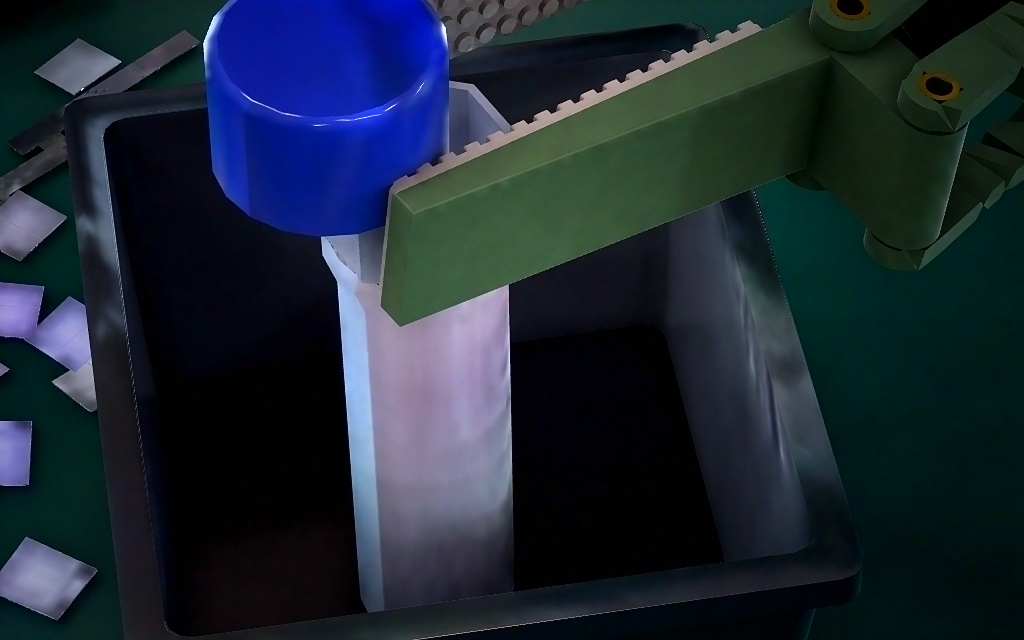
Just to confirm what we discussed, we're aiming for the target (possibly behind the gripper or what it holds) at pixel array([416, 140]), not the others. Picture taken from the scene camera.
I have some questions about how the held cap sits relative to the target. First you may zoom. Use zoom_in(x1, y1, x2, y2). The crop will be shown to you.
zoom_in(0, 0, 600, 600)
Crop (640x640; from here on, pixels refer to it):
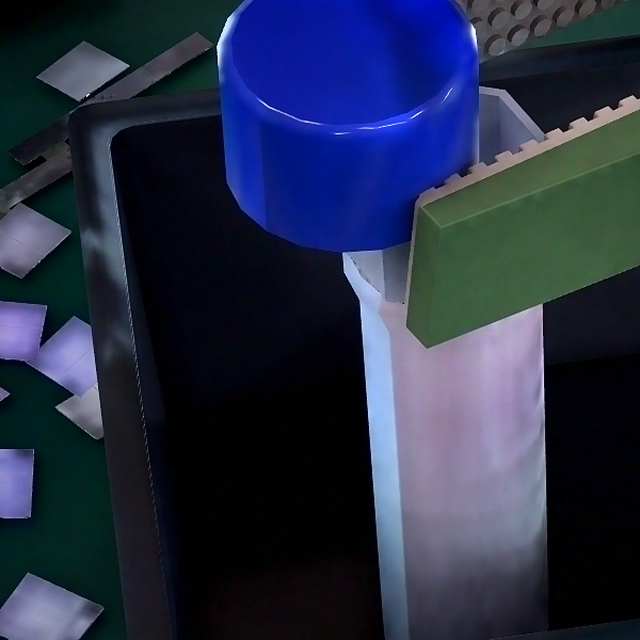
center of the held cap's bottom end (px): (351, 160)
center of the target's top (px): (443, 150)
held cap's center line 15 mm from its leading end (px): (348, 79)
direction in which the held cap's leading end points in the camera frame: [-0.01, 0.67, 0.74]
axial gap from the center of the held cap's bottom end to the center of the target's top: 8 mm
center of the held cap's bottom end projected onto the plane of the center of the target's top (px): (354, 200)
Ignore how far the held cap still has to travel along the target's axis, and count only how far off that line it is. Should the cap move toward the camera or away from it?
away
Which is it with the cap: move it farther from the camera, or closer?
Move it farther from the camera, 9 mm.
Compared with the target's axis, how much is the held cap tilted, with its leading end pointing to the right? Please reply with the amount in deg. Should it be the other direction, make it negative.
-1
